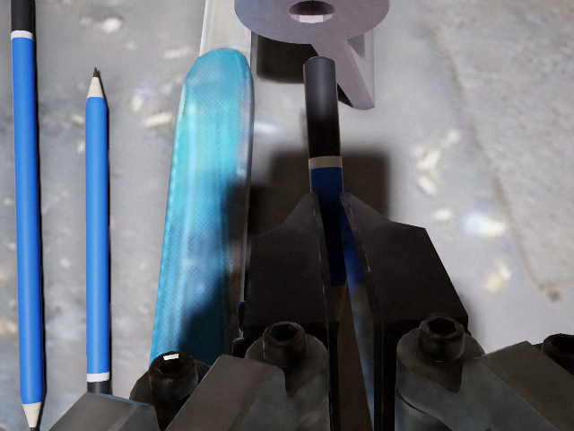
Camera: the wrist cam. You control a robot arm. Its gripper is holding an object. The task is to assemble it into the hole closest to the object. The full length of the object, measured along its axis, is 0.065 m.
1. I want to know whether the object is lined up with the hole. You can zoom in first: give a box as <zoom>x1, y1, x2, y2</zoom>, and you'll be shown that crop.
<zoom>200, 0, 430, 230</zoom>
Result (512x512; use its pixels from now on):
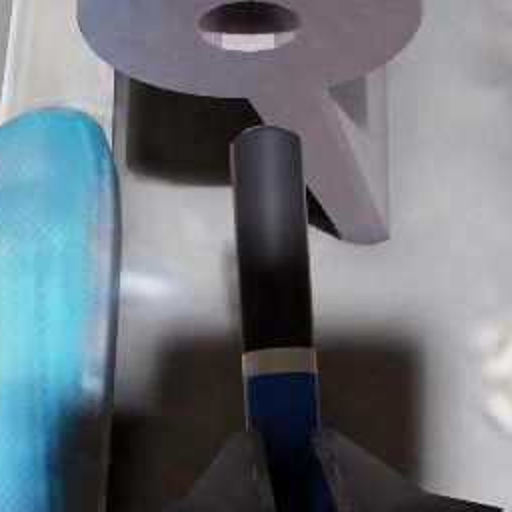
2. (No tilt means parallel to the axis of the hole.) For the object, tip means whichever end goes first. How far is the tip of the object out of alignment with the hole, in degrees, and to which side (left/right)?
3 degrees, left
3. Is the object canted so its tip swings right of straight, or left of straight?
Left
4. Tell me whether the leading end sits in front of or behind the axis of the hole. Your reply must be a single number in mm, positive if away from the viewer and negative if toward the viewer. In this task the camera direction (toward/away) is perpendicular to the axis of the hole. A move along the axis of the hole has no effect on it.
+1.6
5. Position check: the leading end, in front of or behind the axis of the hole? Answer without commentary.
behind
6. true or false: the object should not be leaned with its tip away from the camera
false
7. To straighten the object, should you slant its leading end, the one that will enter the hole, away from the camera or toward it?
away
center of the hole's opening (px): [249, 27]
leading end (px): [265, 129]
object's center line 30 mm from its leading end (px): [282, 415]
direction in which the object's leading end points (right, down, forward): [-0.06, -1.00, 0.05]
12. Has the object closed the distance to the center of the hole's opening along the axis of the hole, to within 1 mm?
no
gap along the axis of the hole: 10.5 mm
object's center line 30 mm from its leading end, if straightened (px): [266, 413]
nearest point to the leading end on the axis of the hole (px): [249, 123]
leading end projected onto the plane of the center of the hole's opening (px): [264, 33]
